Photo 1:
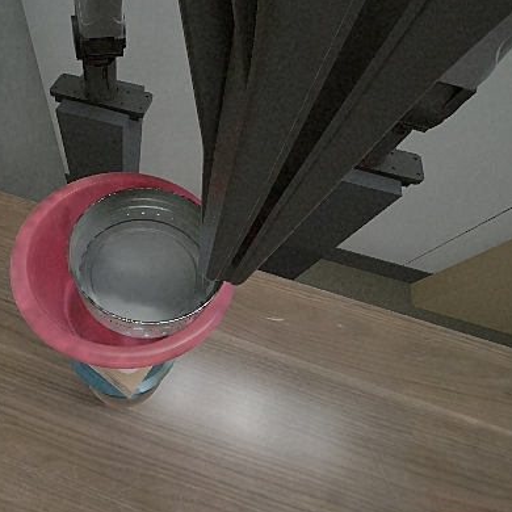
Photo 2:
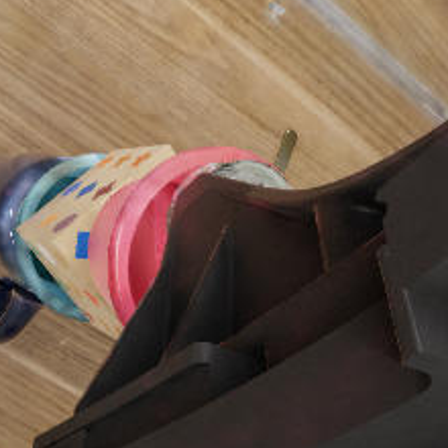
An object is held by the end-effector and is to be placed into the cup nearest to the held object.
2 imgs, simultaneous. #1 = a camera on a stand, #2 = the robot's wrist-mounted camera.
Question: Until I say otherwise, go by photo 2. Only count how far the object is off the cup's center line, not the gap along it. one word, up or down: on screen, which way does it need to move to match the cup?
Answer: down
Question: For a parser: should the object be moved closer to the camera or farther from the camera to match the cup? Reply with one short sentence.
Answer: It should be moved farther from the camera.
